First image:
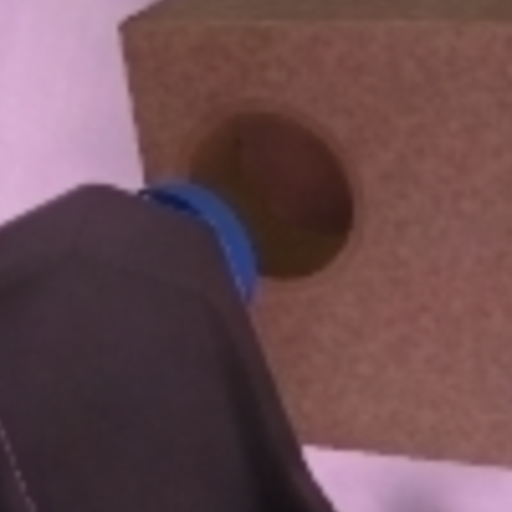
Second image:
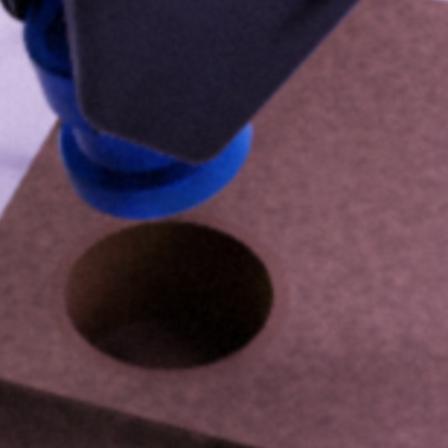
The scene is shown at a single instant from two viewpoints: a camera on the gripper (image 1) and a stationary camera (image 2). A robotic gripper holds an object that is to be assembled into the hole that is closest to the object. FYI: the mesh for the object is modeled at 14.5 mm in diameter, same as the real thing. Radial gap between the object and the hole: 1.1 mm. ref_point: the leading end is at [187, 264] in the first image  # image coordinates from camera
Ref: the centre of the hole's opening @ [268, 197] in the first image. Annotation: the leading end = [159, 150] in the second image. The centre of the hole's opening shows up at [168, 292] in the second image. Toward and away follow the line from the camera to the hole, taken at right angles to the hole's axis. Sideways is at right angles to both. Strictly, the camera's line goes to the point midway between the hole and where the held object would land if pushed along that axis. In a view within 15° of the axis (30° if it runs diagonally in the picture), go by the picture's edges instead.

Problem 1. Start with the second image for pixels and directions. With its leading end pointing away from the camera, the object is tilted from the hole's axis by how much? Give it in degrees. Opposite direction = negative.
5
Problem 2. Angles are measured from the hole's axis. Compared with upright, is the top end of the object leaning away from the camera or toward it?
toward
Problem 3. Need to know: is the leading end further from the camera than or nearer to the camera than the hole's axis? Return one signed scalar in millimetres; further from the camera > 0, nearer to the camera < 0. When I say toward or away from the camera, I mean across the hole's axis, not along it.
0
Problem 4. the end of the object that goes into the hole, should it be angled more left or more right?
left
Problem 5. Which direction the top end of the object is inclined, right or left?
It is inclined to the left.
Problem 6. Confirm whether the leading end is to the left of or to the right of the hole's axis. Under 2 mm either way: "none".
none
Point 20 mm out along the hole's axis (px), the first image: [168, 287]
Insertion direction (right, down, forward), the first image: [0.46, -0.42, 0.78]
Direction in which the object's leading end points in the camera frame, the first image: [0.60, -0.24, 0.76]
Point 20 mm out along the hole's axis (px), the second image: [160, 101]
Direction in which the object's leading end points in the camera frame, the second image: [0.31, 0.74, 0.60]
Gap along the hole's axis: 15 mm
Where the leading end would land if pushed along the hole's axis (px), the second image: [165, 297]
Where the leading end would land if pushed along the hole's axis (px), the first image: [263, 196]
